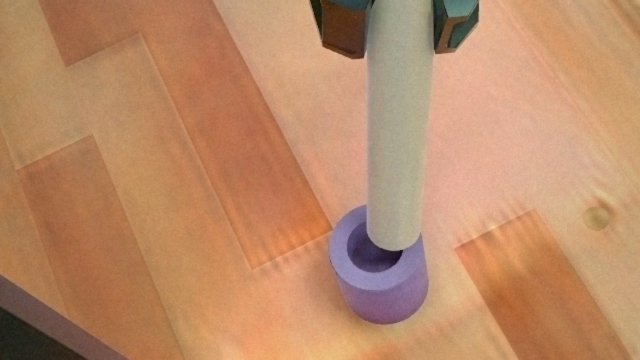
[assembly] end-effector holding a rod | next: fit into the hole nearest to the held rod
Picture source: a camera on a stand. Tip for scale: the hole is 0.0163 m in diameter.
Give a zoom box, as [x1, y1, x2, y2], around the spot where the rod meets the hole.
[270, 90, 540, 360]
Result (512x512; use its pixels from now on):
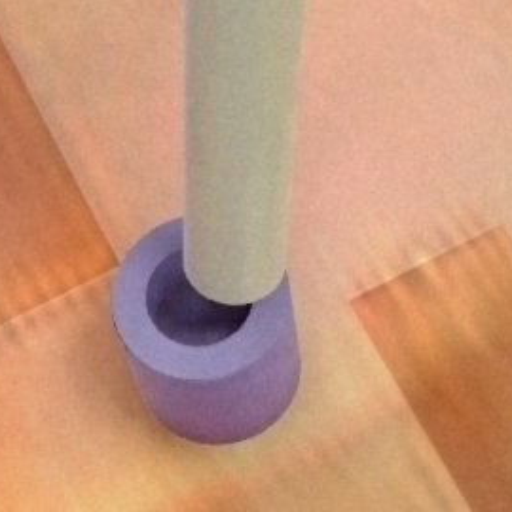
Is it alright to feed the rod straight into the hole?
Not yet. Tilt the rod's back end 9° left and 11° toward the camera, pivoting on its bottom. Shift the rod 0.62 cm left and 0.18 cm toward the camera. Then push it straight in.
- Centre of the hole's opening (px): [199, 295]
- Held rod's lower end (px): [234, 264]
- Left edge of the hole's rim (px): [146, 307]
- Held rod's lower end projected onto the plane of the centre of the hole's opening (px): [236, 275]
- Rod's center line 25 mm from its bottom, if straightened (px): [219, 192]
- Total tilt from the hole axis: 14°
